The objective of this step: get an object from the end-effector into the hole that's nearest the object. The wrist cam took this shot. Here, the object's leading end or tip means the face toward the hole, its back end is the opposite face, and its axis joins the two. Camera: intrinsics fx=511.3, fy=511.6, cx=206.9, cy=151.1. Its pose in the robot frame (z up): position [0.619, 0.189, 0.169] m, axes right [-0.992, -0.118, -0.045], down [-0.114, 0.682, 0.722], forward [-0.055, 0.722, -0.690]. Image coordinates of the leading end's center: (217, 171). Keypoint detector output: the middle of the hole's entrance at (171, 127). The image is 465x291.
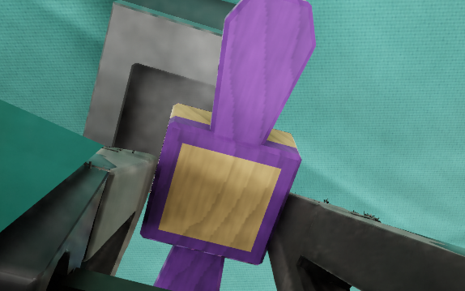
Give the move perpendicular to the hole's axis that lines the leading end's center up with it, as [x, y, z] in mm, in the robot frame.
[14.0, 0.5, 0.3]

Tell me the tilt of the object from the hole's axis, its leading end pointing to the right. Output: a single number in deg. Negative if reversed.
1

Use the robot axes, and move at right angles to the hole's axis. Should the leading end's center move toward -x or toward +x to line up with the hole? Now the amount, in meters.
+x, 0.014 m
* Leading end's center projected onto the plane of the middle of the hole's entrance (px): (213, 131)

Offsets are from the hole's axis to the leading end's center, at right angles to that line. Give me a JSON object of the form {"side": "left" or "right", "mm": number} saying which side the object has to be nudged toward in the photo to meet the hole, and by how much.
{"side": "left", "mm": 14}
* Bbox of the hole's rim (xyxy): [107, 61, 238, 188]
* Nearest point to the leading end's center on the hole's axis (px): (164, 167)
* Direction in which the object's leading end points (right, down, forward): [0.01, -0.39, 0.92]

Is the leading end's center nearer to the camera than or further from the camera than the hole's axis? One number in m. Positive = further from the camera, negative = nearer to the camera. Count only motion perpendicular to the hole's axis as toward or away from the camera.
0.000

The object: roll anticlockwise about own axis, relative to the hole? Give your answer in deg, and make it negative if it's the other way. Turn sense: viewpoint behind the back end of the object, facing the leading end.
1

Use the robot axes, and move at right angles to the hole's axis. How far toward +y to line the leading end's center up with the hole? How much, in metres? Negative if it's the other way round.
0.001
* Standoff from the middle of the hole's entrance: 0.037 m
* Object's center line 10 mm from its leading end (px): (217, 188)

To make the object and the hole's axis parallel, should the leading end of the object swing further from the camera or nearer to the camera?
Further

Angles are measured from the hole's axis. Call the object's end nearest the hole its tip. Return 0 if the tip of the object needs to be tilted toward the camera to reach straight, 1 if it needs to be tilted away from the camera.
1
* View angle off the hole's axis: 17°
